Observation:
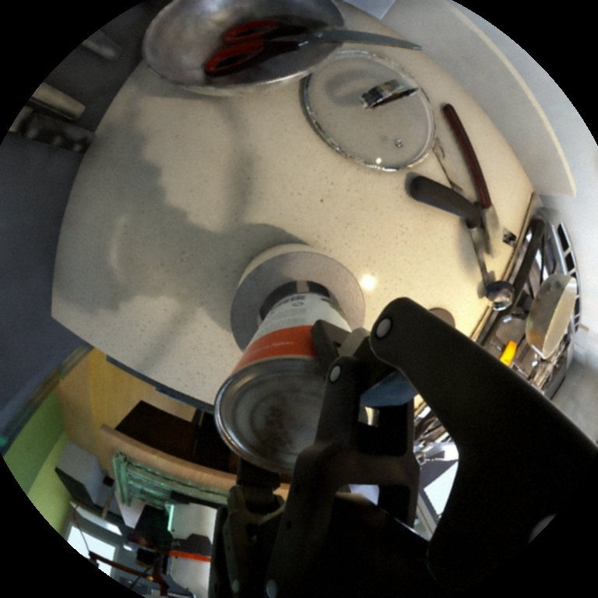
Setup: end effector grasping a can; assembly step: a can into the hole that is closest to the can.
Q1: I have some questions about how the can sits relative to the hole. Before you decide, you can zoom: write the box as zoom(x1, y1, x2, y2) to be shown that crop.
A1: zoom(200, 250, 490, 540)
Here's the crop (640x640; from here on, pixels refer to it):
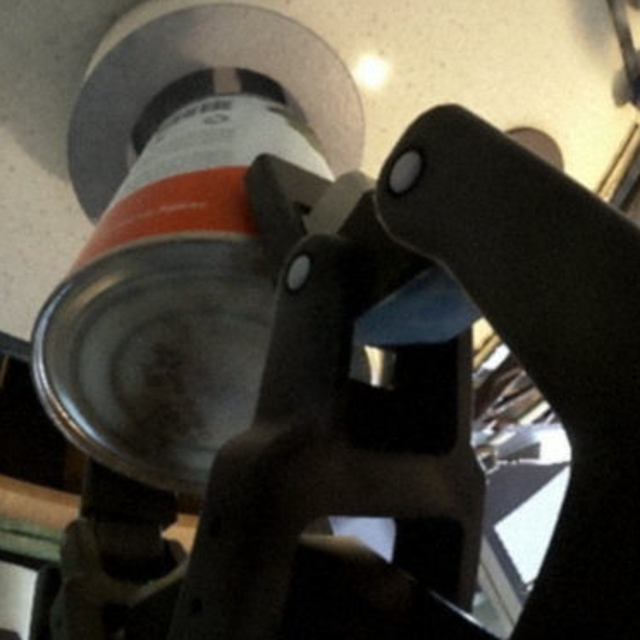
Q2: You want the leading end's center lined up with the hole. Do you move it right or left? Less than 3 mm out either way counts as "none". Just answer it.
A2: none
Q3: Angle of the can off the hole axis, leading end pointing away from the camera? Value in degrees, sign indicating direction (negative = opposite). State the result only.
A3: 9
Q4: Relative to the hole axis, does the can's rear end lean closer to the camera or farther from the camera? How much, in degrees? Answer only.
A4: Closer, 9°
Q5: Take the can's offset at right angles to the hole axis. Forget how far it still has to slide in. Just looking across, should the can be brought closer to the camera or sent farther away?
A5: closer
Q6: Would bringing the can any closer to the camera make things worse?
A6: No
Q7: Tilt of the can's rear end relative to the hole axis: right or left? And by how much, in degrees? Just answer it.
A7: Left, 9°
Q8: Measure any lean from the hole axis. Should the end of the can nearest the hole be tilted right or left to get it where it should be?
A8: left
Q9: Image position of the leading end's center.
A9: (234, 186)
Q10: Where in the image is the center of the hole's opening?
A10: (222, 157)
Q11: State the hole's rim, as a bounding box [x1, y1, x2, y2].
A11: [127, 66, 311, 235]
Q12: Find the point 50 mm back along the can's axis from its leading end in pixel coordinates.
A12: (228, 250)
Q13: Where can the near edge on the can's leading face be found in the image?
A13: (204, 95)
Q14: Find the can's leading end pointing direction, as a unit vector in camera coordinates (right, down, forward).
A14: [0.06, -0.24, 0.97]
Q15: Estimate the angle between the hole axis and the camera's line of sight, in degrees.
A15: 26°
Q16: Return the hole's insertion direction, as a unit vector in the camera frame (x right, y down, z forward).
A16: [-0.14, -0.33, 0.93]
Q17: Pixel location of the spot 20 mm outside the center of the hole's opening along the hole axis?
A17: (230, 180)
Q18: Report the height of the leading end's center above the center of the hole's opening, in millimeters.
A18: 12 mm
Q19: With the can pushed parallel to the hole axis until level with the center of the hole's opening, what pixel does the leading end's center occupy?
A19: (228, 172)
